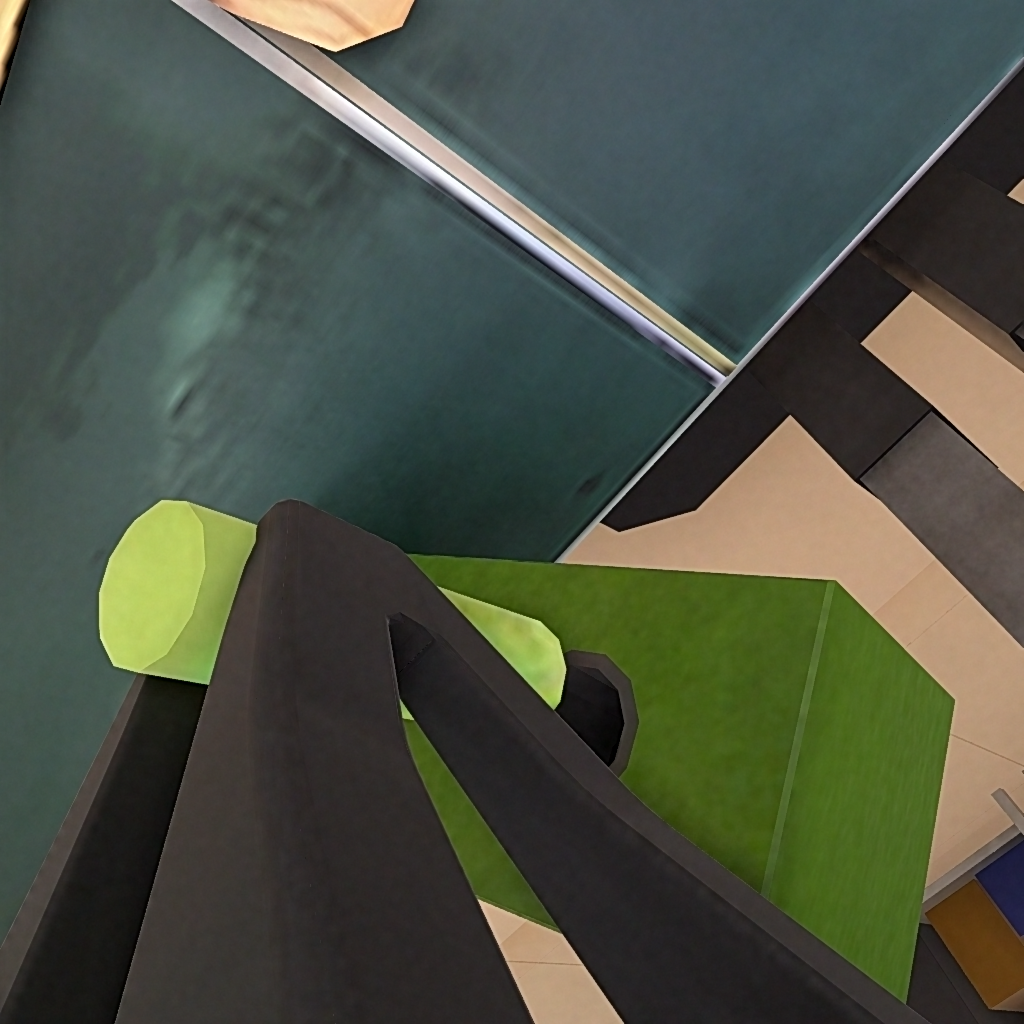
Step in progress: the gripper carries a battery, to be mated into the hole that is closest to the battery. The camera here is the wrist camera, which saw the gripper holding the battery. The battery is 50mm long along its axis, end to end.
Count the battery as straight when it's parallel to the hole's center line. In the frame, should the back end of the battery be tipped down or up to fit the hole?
up
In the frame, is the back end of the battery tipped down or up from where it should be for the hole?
down
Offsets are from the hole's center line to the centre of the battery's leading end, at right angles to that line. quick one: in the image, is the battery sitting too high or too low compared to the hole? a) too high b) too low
a
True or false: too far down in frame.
False
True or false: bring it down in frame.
True
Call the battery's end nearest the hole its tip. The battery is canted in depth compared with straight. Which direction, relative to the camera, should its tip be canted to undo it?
Toward the camera
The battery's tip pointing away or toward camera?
away
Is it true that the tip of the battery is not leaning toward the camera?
Yes
